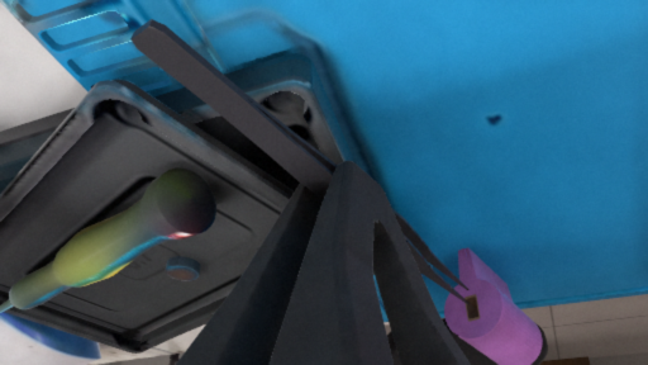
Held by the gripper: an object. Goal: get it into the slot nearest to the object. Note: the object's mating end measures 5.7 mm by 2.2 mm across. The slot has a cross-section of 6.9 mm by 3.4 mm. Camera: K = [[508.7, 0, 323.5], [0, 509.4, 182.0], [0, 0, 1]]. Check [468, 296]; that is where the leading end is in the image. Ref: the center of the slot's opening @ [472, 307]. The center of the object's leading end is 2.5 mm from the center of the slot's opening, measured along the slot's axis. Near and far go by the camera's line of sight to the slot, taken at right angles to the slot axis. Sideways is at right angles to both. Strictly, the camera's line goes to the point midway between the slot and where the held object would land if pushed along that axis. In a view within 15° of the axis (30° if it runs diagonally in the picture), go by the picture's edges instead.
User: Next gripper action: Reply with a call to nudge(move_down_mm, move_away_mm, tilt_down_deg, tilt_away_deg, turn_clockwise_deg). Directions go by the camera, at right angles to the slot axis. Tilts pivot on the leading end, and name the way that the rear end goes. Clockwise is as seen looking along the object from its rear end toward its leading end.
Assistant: nudge(1.9, -1.9, 0, 1, -8)
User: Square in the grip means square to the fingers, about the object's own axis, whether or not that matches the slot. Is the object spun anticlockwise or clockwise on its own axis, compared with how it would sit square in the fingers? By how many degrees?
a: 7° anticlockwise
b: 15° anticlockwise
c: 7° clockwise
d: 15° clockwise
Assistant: c
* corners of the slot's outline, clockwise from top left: [465, 299], [475, 296], [479, 316], [468, 319]
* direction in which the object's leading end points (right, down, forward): [0.61, 0.49, 0.62]
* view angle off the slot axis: 32°
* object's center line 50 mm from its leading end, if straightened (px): [382, 225]
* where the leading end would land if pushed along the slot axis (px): [471, 299]
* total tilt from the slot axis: 1°
